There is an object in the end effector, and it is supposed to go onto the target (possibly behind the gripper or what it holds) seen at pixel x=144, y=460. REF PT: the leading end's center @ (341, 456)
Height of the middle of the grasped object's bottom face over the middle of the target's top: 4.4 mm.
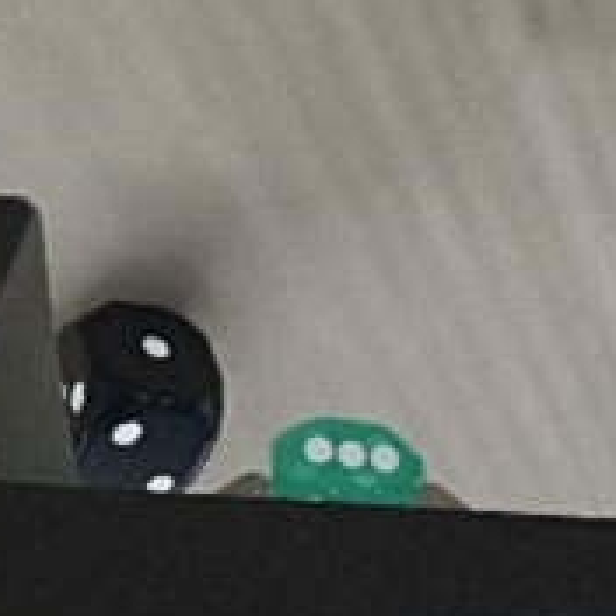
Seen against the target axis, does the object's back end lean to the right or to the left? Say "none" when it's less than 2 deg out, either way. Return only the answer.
Left
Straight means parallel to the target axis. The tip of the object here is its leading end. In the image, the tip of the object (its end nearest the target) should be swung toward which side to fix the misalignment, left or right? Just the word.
left
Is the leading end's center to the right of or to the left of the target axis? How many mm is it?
Right, 16.9 mm
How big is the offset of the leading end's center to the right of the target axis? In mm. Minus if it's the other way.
16.9
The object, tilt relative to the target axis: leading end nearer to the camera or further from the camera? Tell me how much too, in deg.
Nearer, 4 deg
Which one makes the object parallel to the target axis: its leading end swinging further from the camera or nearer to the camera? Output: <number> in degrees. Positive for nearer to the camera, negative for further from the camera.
-4
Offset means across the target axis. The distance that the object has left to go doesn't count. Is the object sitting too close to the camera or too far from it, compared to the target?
Too far
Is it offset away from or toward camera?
Away
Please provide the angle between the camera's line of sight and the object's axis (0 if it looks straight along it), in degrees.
58 deg
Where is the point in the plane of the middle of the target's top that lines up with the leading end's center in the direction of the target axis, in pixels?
(326, 421)
